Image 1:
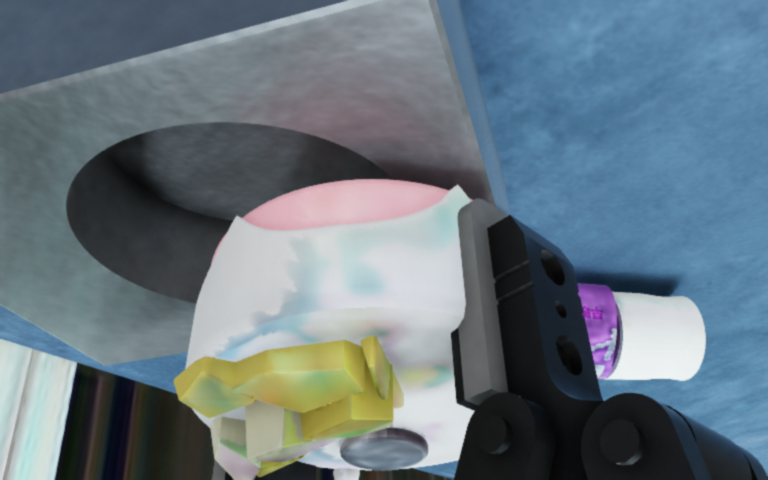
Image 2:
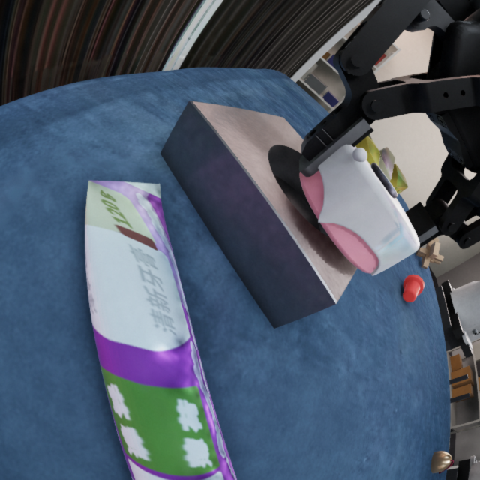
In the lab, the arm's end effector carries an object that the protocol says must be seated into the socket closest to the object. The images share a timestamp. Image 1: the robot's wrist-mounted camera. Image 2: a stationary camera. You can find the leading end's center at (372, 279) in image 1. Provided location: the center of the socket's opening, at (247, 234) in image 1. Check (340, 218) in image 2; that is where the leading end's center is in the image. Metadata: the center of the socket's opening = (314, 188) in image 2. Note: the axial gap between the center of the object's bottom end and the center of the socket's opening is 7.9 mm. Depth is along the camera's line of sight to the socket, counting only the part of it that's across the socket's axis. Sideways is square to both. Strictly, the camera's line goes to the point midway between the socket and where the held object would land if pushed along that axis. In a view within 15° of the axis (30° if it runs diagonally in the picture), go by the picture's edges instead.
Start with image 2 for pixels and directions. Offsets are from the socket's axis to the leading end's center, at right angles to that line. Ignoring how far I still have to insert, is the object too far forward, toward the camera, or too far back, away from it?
It's too far forward.
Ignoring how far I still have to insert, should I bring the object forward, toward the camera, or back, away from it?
I should bring it back.
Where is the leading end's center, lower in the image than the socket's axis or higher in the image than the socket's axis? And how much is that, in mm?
22.1 mm lower
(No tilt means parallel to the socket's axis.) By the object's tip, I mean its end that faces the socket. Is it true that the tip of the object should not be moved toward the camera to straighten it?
Yes
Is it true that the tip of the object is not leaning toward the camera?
No
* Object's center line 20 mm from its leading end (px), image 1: (372, 363)
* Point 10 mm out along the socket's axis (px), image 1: (244, 276)
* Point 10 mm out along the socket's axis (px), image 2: (326, 178)
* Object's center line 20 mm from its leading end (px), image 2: (370, 196)
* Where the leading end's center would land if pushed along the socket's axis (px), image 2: (329, 225)
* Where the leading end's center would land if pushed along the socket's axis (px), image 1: (371, 247)
